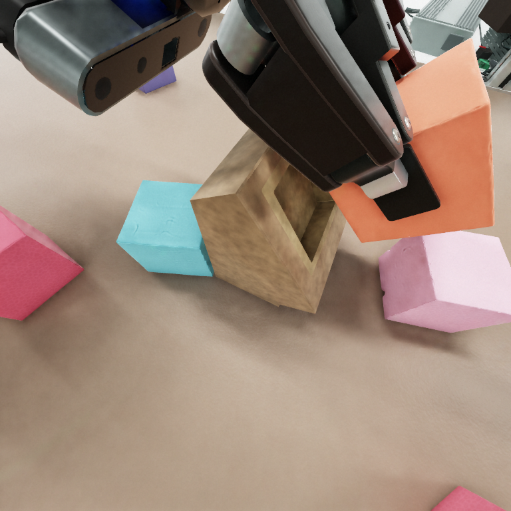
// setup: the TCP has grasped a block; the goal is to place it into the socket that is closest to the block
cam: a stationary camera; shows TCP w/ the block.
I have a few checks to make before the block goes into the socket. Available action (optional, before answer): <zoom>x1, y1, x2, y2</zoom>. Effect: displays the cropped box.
<zoom>211, 30, 511, 330</zoom>
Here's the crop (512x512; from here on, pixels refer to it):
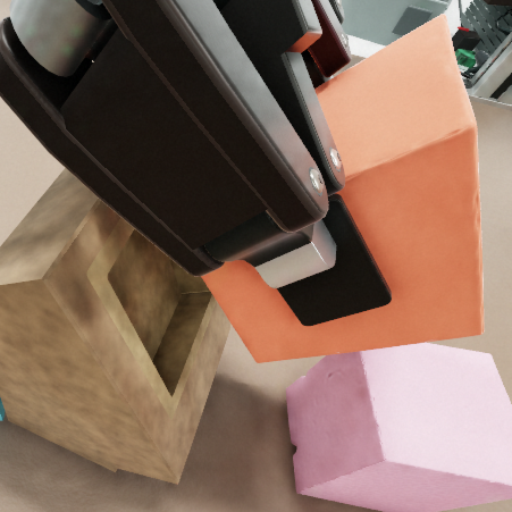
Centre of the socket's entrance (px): [173, 285]
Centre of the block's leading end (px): [237, 257]
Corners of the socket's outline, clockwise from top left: [175, 158], [213, 291], [170, 401], [106, 275]
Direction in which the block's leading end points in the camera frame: [-0.68, 0.09, 0.72]
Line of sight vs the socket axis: 66°
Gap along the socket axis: 0.0190 m
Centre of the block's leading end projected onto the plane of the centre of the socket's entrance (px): [189, 263]
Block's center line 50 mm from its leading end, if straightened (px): [413, 232]
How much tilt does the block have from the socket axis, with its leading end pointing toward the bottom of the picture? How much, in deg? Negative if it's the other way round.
12
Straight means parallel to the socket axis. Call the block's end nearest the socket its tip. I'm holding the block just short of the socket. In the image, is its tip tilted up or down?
Down
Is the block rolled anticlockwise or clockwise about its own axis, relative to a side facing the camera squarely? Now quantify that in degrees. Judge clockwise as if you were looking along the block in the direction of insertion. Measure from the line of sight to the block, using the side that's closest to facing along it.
Anticlockwise, 32°
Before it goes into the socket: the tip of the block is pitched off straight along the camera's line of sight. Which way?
Away from the lens
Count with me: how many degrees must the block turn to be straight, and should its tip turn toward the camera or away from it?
5 degrees, toward the camera.
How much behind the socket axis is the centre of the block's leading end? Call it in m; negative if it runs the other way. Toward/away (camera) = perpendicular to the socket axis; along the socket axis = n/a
0.0167
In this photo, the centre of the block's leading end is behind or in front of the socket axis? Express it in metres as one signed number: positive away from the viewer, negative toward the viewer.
0.0167
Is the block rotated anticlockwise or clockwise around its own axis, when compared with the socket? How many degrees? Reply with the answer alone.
Anticlockwise, 1°
